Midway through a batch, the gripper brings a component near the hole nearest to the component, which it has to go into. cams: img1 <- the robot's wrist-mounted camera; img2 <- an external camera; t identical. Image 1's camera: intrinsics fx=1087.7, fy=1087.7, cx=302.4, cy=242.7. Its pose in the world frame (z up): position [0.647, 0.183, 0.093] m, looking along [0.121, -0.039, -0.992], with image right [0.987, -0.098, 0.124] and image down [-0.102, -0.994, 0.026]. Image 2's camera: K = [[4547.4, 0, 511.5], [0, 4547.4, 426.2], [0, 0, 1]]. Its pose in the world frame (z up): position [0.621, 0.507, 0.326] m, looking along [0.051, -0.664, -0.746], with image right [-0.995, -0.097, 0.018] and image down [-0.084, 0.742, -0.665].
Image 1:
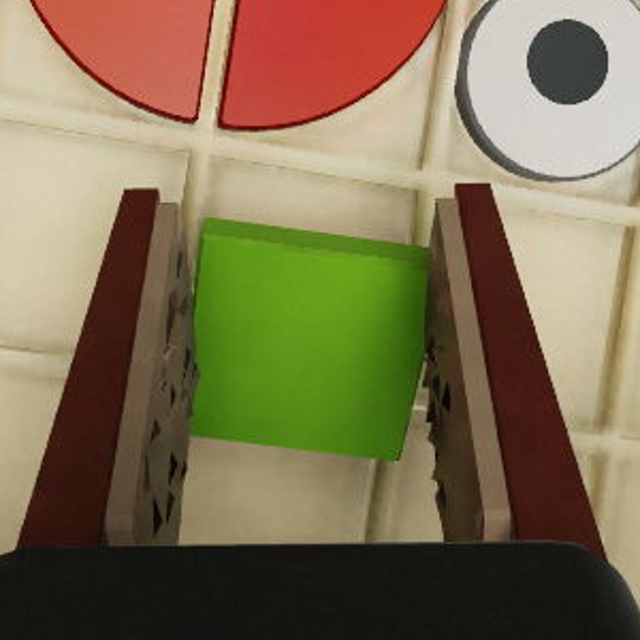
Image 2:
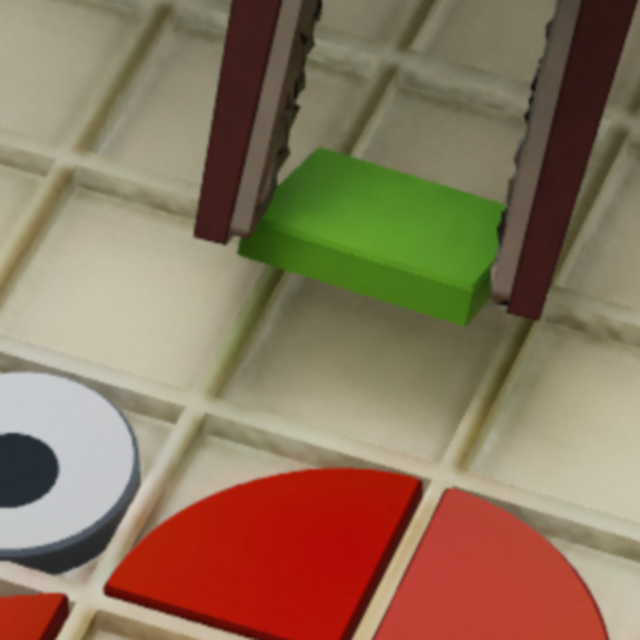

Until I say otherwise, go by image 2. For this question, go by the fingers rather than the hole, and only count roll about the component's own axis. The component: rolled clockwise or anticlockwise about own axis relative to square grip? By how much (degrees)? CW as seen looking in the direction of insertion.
10° clockwise
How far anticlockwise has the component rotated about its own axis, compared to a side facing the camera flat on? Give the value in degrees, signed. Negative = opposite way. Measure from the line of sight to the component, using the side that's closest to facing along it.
-12
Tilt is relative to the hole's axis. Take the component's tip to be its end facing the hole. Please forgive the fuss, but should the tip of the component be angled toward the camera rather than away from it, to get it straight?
No
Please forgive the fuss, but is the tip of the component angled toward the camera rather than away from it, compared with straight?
Yes
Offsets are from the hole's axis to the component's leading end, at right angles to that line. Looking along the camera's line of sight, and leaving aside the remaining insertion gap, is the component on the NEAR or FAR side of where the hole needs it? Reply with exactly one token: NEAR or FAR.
FAR
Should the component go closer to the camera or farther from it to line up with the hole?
Closer
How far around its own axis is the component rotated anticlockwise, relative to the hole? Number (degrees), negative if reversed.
2
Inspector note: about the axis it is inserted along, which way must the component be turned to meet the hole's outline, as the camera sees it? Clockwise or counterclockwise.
clockwise
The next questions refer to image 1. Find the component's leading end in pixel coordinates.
[305, 334]
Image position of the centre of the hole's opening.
[298, 281]
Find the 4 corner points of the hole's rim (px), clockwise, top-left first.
[208, 153], [420, 189], [385, 405], [173, 375]
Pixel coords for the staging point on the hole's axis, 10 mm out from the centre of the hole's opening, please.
[309, 286]
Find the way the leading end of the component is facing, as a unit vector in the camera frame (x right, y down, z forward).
[0.01, -0.46, 0.89]
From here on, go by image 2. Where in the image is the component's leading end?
[385, 252]
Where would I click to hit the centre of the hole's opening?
[372, 344]
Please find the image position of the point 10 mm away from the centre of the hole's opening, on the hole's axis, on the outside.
[371, 281]
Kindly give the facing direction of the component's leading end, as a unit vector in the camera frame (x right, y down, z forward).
[-0.22, 0.89, 0.40]
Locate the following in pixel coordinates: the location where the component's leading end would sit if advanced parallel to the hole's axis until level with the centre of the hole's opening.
[385, 309]
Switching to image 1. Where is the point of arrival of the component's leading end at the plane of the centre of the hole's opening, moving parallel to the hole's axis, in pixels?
[296, 326]
